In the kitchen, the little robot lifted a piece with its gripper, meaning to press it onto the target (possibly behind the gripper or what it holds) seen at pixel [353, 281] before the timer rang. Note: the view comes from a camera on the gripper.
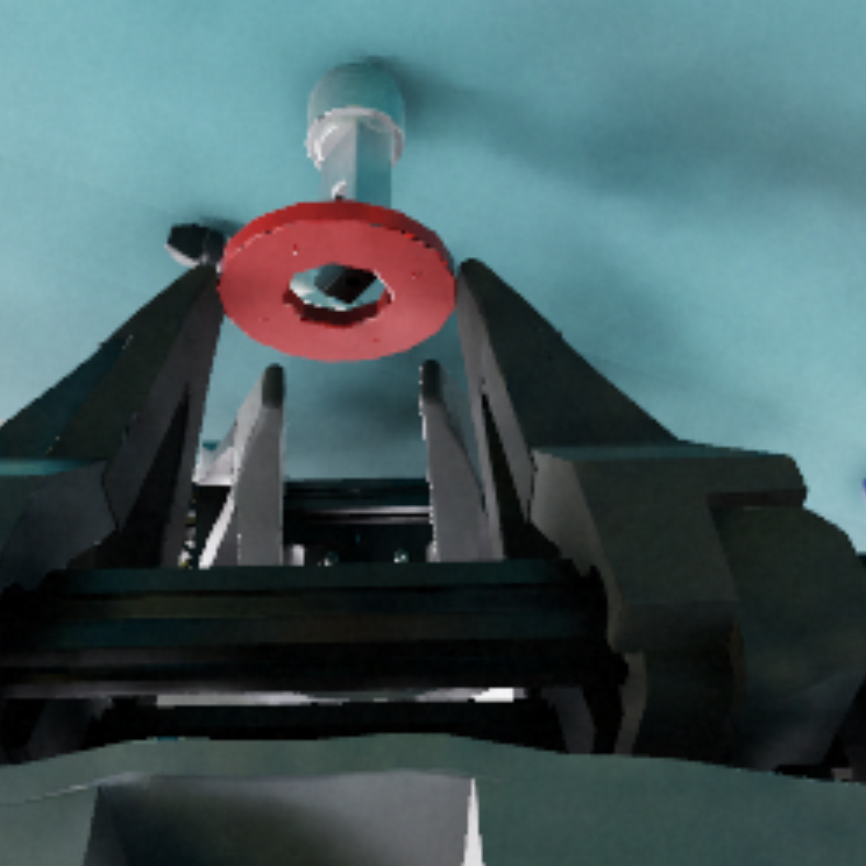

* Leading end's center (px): [338, 276]
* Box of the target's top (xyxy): [318, 255, 389, 306]
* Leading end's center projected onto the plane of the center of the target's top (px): [338, 256]
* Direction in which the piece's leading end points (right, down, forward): [0.00, -0.80, 0.60]
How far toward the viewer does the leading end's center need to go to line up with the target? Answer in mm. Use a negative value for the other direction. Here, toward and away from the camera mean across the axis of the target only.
-7
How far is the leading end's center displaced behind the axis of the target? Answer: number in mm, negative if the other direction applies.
-7
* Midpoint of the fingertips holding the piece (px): [339, 298]
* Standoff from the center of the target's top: 5 mm
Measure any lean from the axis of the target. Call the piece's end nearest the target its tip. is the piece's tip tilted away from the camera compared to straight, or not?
no
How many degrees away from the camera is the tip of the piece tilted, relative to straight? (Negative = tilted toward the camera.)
-4°
